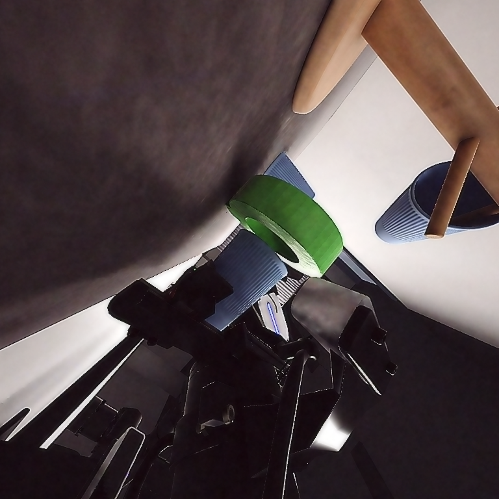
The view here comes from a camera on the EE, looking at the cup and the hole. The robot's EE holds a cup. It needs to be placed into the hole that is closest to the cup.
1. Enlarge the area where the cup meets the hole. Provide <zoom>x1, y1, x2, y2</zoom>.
<zoom>220, 200, 330, 310</zoom>
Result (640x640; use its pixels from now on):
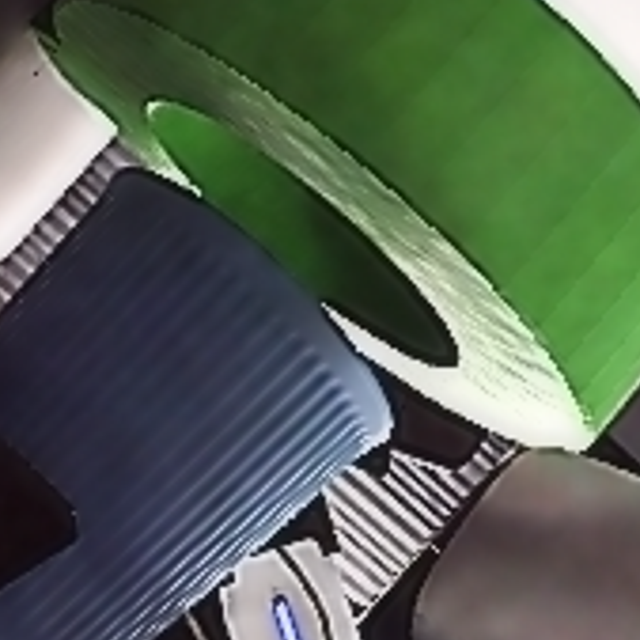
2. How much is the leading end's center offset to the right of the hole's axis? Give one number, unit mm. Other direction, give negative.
1.3
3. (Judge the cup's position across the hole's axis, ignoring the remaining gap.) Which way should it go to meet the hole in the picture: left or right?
Left
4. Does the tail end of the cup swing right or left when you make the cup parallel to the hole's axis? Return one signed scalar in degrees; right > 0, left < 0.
3.8
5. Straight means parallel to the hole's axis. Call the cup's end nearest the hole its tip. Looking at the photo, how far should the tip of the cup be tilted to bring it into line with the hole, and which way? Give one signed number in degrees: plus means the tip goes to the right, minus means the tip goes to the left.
-3.8°
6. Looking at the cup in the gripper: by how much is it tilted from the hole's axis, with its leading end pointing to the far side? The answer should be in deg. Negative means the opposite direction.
8.7
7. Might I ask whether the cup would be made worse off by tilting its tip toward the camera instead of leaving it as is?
No
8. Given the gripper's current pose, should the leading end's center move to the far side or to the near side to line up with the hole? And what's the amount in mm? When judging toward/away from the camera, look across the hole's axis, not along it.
Can't tell exactly from this view: probably between 8.0 mm to the near side and 10.0 mm to the far side. A closer look or another angle would help.
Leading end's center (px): (245, 306)
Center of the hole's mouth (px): (294, 239)
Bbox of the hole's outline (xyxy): [147, 100, 460, 368]
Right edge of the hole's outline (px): (447, 369)
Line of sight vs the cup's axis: 75.3°
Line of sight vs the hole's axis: 78.5°
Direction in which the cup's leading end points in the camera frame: [0.70, -0.68, 0.21]
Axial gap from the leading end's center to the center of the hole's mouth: 18.8 mm
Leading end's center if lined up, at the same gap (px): (240, 302)
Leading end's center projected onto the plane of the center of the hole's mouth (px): (299, 243)
